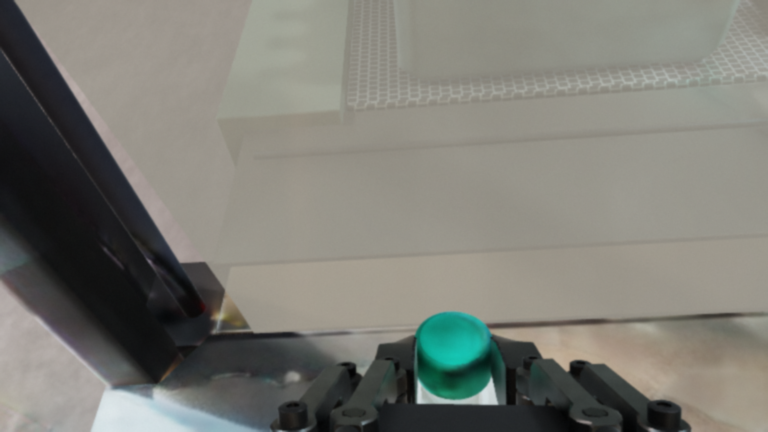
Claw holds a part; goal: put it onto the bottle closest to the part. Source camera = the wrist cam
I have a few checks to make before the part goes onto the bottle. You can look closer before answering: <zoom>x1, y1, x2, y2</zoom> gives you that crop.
<zoom>390, 312, 510, 432</zoom>
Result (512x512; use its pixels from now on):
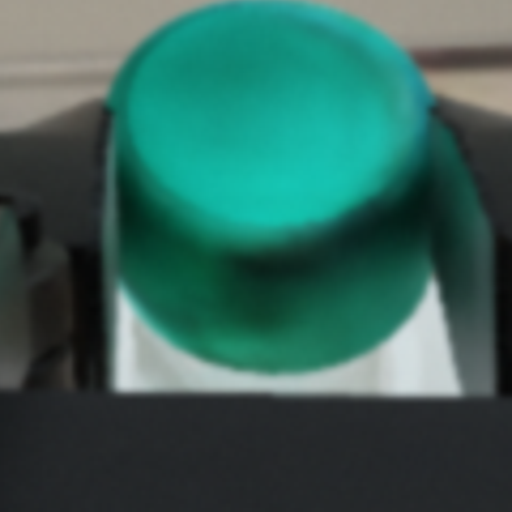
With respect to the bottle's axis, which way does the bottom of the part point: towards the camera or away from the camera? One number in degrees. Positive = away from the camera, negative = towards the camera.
-12
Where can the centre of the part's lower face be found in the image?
(269, 237)
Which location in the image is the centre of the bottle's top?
(260, 284)
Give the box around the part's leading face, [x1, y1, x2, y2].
[106, 112, 436, 376]
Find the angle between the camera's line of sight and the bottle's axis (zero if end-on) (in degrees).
26
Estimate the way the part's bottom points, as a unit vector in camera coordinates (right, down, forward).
[0.07, 0.80, 0.59]
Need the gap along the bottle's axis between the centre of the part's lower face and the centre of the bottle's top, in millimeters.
9
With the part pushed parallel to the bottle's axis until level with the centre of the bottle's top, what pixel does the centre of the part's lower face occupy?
(269, 281)
